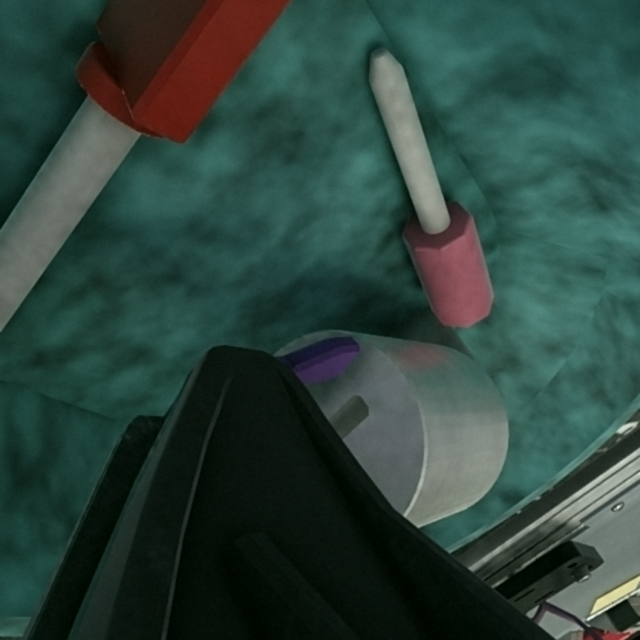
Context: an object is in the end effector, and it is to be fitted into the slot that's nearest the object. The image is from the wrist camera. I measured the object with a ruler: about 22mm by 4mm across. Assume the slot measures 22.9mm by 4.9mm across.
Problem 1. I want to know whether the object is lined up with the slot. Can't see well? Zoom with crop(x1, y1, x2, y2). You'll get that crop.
crop(120, 250, 490, 620)
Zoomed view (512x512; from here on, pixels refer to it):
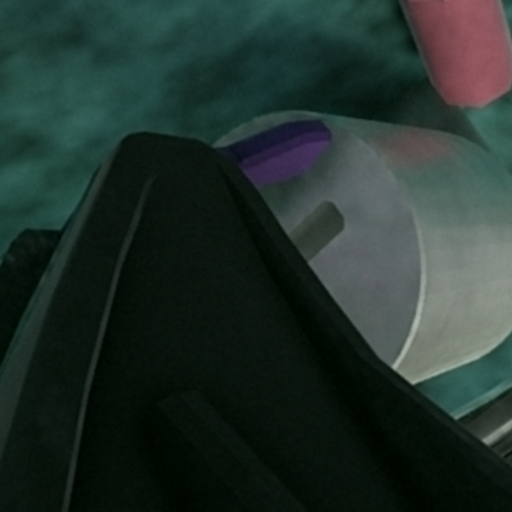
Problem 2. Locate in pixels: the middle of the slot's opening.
[283, 262]
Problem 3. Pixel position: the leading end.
[282, 183]
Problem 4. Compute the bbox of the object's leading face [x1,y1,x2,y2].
[234, 119, 334, 245]
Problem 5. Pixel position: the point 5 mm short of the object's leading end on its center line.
[261, 187]
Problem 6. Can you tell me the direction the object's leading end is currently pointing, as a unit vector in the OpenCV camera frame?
[0.55, -0.01, 0.83]
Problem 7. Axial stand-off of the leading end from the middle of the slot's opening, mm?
3 mm
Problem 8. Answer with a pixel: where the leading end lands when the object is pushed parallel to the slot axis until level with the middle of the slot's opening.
[295, 184]
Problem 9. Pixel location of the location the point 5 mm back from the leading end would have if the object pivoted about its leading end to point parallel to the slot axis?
[261, 183]
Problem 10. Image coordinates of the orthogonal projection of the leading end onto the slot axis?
[269, 263]
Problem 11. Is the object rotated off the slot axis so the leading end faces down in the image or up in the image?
up
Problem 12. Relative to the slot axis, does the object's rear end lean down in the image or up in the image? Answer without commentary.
down
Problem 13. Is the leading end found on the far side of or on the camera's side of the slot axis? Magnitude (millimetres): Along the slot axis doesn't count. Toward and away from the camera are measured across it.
3 mm to the camera's side
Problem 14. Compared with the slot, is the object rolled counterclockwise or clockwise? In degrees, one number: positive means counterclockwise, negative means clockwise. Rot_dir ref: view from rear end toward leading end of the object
5
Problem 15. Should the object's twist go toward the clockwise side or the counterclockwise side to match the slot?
clockwise
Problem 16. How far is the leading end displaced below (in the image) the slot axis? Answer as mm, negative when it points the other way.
-11
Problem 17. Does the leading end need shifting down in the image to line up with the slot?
yes
